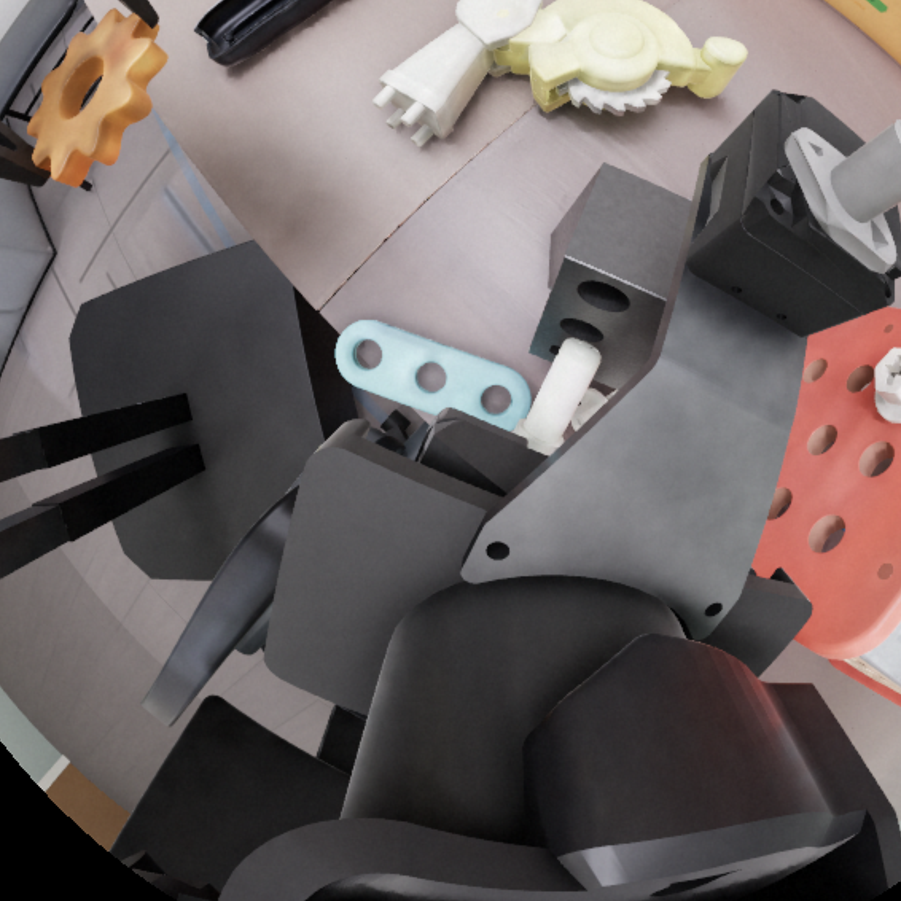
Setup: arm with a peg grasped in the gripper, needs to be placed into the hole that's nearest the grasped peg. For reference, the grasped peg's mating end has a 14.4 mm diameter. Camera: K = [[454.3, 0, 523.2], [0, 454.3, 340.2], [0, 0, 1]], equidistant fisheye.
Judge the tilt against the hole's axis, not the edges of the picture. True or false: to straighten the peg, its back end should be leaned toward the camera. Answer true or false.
true
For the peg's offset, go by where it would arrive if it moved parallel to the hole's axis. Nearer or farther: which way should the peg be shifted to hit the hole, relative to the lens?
Nearer
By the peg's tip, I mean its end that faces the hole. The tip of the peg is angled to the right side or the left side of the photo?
It is angled to the right side.
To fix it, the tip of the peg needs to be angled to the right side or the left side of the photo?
It needs to be angled to the left side.
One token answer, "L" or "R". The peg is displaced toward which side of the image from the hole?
R
